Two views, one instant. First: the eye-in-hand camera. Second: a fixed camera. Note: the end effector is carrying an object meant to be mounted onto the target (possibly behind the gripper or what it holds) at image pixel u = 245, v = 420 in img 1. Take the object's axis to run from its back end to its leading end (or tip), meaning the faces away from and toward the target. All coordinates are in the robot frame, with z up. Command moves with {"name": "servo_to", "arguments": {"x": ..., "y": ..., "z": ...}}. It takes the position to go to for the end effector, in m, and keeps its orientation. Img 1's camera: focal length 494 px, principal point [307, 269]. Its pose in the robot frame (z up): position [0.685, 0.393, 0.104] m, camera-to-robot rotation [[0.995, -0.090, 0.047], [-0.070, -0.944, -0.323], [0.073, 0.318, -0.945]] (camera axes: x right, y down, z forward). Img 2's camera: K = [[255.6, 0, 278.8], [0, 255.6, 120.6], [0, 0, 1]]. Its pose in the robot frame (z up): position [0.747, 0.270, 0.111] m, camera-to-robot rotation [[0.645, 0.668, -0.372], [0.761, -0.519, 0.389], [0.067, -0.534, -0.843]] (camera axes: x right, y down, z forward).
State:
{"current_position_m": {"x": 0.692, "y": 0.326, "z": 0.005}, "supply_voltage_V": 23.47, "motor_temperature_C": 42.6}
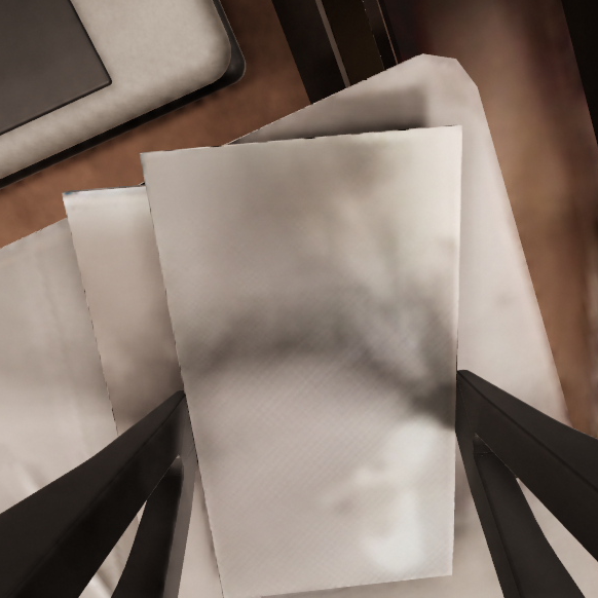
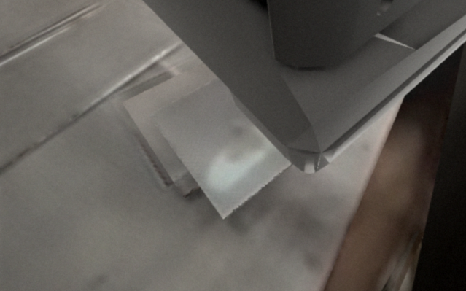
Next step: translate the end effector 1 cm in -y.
{"name": "servo_to", "arguments": {"x": 0.692, "y": 0.316, "z": 0.005}}
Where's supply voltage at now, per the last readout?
23.47 V
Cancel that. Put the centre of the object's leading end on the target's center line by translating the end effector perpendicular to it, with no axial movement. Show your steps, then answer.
Now at {"x": 0.692, "y": 0.326, "z": 0.005}
Move by {"x": -0.019, "y": -0.007, "z": 0.000}
x: 0.692 - 0.019 = 0.673
y: 0.326 - 0.007 = 0.319
z: 0.005 + 0.000 = 0.005
=> {"name": "servo_to", "arguments": {"x": 0.673, "y": 0.319, "z": 0.005}}
